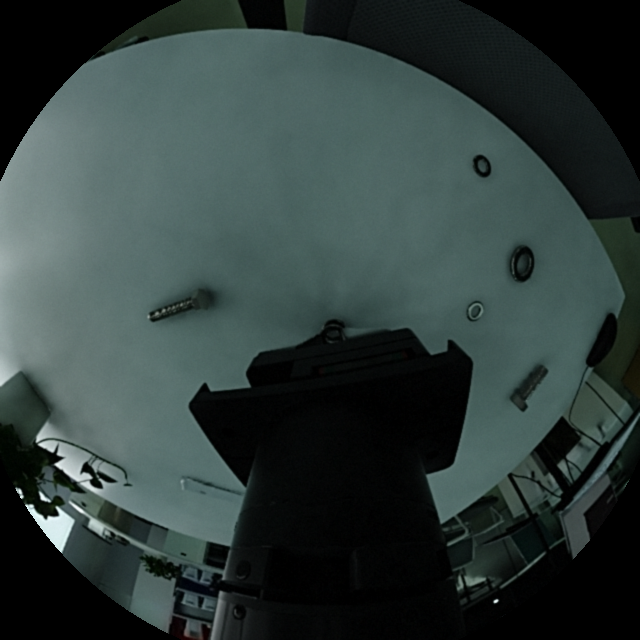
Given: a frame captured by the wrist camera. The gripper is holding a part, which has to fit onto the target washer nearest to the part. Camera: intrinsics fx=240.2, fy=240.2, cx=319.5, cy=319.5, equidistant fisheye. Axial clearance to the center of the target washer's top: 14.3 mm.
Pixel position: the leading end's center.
[332, 336]
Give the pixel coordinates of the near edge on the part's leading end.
[330, 324]
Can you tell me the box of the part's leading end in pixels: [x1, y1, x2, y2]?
[319, 324, 346, 347]
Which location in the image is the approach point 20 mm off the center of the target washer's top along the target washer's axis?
[336, 344]
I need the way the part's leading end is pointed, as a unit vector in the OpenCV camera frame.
[0.02, -0.41, 0.91]
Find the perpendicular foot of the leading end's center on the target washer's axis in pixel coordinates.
[336, 340]
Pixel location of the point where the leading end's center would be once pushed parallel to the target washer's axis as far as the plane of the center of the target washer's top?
[331, 327]
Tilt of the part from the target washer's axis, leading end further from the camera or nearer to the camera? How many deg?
further, 1°
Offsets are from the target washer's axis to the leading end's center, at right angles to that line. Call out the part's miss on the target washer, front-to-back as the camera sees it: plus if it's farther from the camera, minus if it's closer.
-4 mm
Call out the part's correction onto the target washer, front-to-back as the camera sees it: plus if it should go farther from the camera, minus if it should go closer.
+4 mm
